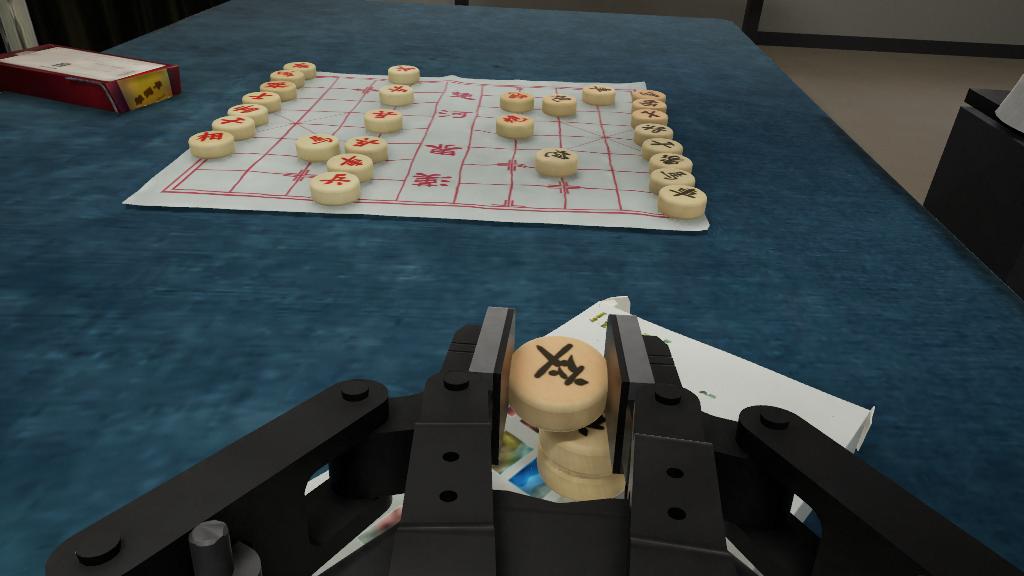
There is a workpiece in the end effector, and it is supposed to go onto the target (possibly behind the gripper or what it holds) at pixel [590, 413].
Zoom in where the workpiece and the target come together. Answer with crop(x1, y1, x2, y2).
crop(380, 240, 710, 570)
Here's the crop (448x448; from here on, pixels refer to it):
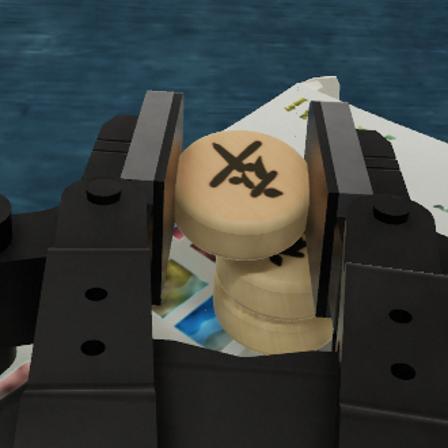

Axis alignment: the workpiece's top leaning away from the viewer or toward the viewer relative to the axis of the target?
Toward

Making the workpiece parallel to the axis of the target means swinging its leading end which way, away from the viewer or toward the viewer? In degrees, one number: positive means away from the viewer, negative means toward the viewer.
-6

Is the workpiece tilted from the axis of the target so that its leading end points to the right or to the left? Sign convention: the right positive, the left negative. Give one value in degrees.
0
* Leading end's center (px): (240, 211)
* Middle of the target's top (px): (286, 235)
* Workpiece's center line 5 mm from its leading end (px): (241, 192)
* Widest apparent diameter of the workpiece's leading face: 138 px
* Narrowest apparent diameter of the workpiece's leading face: 100 px
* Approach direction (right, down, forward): [-0.04, 0.85, 0.52]
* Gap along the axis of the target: 0.0048 m
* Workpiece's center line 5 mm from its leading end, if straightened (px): (242, 190)
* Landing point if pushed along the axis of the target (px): (238, 230)
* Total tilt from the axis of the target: 6 deg
